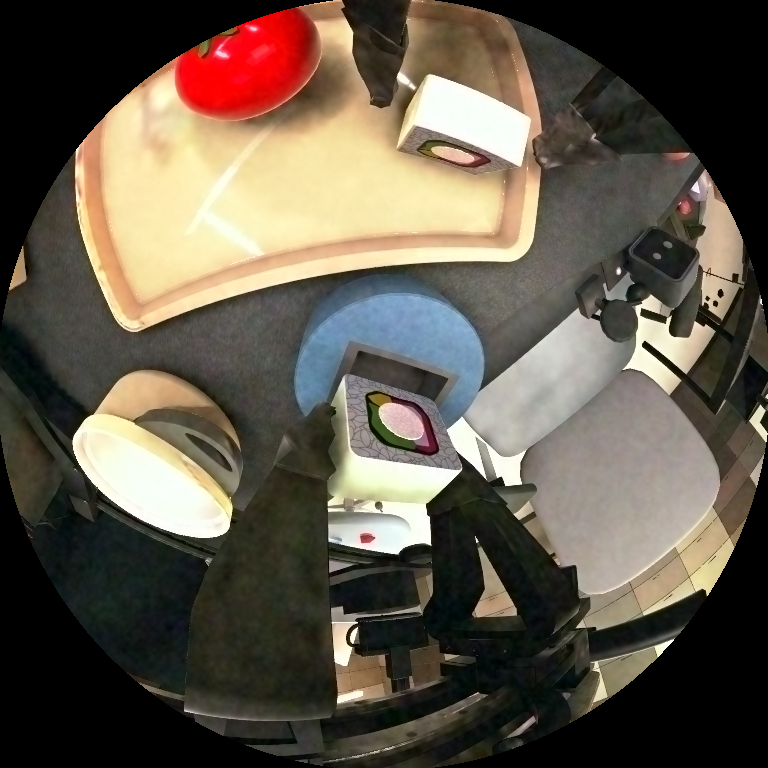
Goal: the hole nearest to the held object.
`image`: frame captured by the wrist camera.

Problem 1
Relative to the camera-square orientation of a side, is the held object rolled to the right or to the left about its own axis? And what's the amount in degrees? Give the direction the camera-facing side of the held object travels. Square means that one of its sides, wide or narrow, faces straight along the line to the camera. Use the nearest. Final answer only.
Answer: Right, 34°
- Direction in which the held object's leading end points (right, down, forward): [-0.15, -0.59, 0.79]
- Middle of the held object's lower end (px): (379, 407)

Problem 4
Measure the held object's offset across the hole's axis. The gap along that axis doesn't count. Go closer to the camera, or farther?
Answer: Farther.
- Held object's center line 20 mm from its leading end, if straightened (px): (387, 447)

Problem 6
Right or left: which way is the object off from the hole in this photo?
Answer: It's off to the left.
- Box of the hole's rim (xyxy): [337, 349, 449, 420]
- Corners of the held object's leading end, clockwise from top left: (344, 371), (432, 398), (406, 434), (325, 415)
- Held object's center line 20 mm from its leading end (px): (387, 446)

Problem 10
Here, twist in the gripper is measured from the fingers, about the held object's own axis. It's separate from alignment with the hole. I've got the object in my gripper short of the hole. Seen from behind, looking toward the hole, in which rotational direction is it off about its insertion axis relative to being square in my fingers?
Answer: Counter-clockwise
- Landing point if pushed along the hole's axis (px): (374, 384)

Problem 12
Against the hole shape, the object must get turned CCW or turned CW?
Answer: CCW

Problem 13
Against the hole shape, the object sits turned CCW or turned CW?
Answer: CW
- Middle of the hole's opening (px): (394, 389)
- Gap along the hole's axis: 14.7 mm
